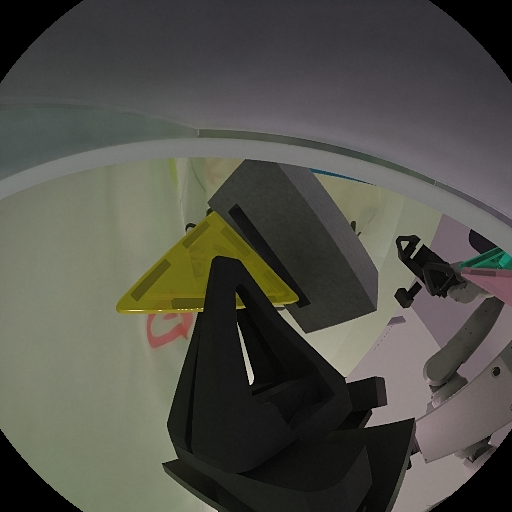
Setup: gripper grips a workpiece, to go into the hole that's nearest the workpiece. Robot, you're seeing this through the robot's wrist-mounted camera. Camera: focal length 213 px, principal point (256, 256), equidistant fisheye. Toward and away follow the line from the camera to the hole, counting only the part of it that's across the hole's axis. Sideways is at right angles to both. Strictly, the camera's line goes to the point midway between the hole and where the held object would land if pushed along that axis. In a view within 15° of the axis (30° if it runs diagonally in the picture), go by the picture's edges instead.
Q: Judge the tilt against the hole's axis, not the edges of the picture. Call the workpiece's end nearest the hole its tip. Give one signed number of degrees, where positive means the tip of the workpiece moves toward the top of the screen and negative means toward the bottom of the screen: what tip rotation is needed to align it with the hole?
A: -14

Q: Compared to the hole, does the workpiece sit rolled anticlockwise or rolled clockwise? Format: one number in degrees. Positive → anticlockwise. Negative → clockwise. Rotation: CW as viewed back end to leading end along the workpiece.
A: -1

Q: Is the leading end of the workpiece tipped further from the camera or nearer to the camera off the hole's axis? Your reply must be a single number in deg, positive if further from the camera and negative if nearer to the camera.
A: 3

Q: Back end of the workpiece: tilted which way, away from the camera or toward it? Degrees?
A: Toward the camera, 3°

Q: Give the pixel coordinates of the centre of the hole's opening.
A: (269, 257)

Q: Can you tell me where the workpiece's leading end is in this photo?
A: (256, 258)

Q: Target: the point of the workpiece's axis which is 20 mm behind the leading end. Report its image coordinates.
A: (245, 281)

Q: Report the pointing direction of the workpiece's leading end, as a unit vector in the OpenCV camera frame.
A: [0.28, -0.54, 0.79]

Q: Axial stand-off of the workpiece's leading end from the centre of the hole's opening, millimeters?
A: 9 mm

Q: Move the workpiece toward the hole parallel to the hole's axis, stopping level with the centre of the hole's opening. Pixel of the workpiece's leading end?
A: (264, 252)

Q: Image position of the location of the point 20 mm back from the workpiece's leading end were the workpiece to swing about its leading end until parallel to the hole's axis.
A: (237, 276)

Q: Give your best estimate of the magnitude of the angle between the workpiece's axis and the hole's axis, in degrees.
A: 14 degrees
